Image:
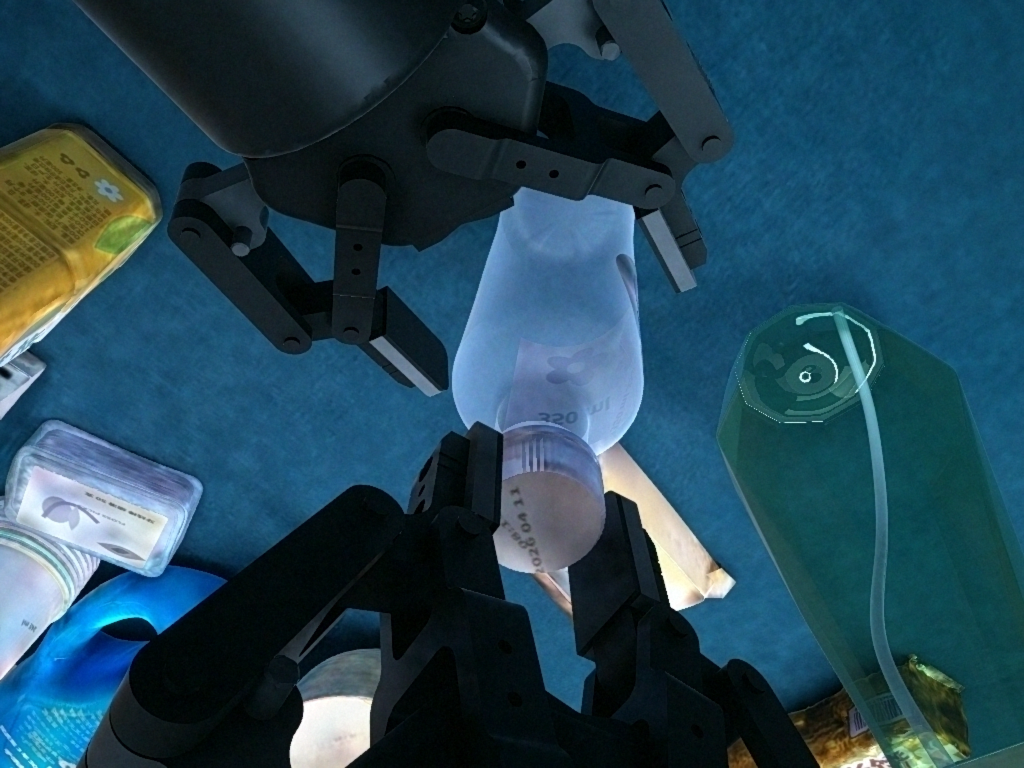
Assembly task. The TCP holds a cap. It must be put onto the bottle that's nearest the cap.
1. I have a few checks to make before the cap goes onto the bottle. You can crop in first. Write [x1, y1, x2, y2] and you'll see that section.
[440, 370, 650, 580]
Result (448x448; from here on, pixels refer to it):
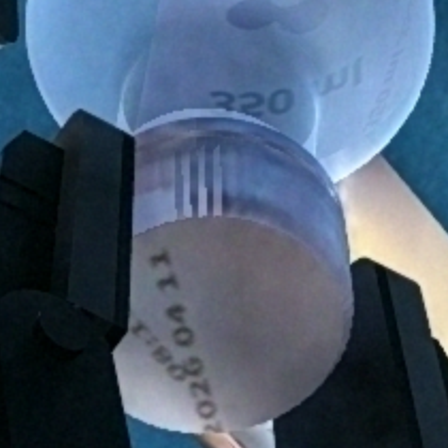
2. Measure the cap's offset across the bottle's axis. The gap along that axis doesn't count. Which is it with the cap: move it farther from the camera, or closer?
Move it closer to the camera, 2.0 mm.
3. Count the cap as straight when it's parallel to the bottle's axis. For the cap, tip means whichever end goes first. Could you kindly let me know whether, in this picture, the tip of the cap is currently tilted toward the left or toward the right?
The tip is tilted toward the left.
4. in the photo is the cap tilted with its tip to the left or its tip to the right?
left
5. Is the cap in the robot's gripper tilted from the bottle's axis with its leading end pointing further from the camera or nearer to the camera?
Further
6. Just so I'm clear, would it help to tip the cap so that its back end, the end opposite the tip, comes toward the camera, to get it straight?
No
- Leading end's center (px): (206, 235)
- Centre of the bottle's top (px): (209, 192)
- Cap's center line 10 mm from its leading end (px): (210, 286)
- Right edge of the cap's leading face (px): (344, 239)
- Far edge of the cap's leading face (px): (199, 347)
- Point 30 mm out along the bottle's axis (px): (196, 370)
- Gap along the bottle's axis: 0.0058 m
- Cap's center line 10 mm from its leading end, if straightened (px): (202, 293)
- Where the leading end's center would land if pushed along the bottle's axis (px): (208, 205)
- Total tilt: 8 degrees
